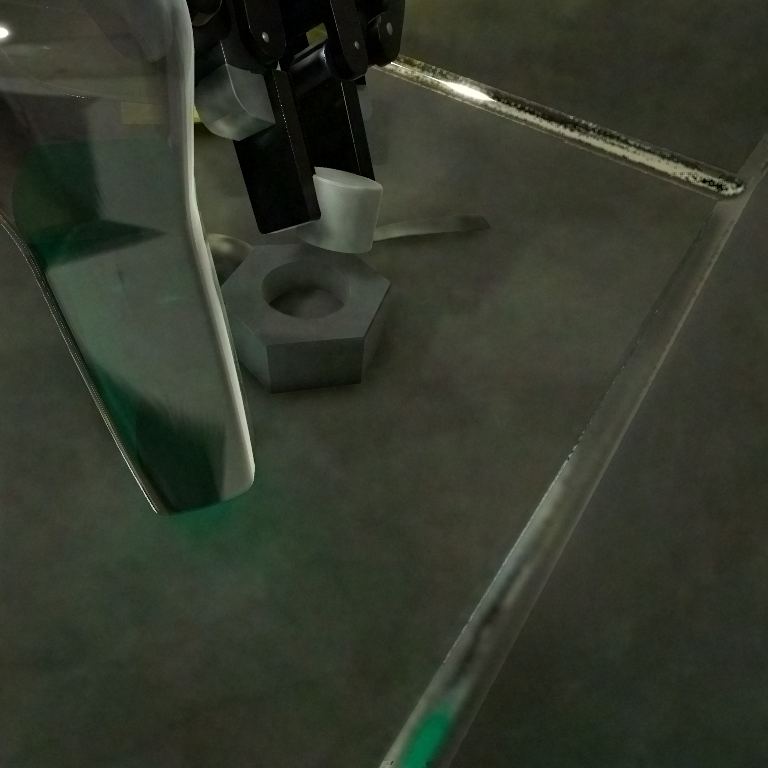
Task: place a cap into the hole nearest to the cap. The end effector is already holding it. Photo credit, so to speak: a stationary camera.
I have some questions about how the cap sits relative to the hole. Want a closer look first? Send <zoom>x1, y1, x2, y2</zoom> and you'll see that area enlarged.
<zoom>180, 120, 430, 370</zoom>
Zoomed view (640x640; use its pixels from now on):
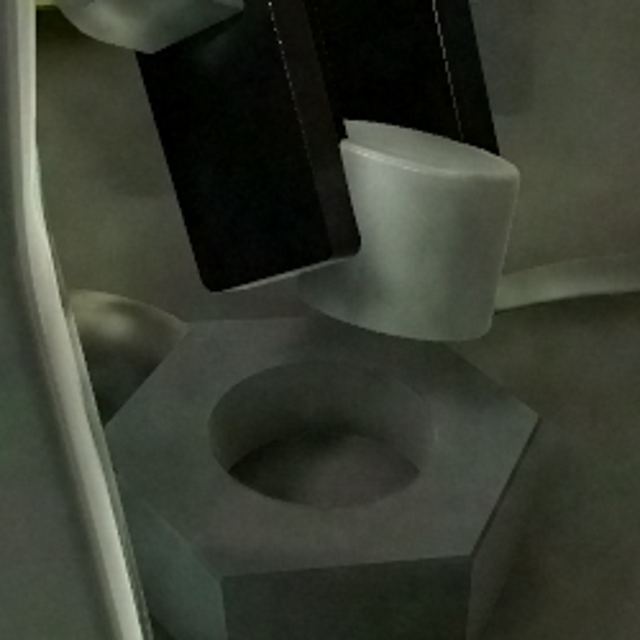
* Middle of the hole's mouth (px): (323, 429)
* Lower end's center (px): (393, 306)
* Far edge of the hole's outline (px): (325, 360)
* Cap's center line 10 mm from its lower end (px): (408, 220)
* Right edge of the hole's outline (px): (436, 431)
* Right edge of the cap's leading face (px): (489, 325)
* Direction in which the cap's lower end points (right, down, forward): [-0.22, 0.83, 0.50]
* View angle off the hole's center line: 51°
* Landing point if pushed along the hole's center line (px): (392, 352)
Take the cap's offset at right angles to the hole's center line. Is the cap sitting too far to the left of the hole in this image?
No
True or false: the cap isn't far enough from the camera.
False
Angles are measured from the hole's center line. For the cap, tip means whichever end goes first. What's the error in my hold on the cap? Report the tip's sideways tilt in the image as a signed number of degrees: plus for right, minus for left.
-9°
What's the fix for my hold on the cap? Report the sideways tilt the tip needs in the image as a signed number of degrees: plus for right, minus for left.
9°
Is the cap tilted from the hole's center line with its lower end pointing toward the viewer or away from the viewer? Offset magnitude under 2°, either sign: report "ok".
Toward
